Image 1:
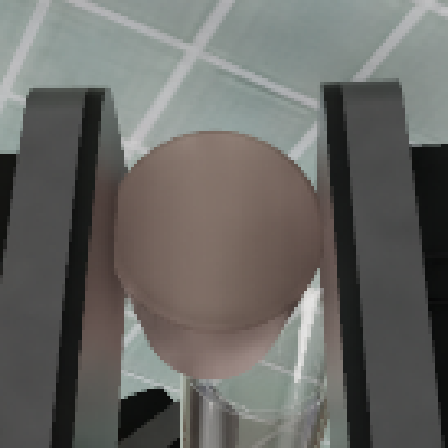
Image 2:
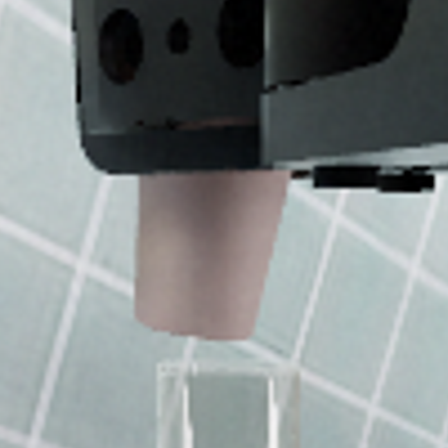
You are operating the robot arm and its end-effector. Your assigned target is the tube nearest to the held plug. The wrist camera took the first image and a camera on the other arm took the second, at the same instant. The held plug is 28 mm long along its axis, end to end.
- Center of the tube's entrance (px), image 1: [263, 340]
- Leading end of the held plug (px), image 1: [211, 314]
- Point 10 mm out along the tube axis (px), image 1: [268, 298]
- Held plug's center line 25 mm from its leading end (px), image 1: [215, 235]
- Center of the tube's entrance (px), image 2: [229, 363]
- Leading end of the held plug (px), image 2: [193, 329]
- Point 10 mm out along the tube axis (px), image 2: [229, 284]
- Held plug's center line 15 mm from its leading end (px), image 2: [210, 204]
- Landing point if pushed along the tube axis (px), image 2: [193, 365]
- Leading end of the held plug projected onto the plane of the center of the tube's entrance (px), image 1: [210, 332]
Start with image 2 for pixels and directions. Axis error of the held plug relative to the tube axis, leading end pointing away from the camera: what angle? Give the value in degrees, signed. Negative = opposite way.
8
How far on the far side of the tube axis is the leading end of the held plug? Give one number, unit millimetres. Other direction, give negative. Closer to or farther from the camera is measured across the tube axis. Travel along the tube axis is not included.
-3.9
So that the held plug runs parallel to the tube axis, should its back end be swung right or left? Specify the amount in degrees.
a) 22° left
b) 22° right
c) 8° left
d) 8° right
c
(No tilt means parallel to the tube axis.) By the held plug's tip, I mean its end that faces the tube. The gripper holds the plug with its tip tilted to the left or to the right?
The tip is tilted to the left.
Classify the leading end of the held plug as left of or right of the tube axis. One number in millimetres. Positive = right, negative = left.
-4.7
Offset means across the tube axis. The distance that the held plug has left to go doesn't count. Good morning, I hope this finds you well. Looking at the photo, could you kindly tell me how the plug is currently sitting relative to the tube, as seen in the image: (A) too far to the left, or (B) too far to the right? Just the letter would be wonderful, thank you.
A
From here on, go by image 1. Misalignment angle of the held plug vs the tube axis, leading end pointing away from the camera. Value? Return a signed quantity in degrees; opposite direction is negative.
11
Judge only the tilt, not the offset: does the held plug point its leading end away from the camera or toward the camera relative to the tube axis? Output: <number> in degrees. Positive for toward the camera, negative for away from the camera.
-11
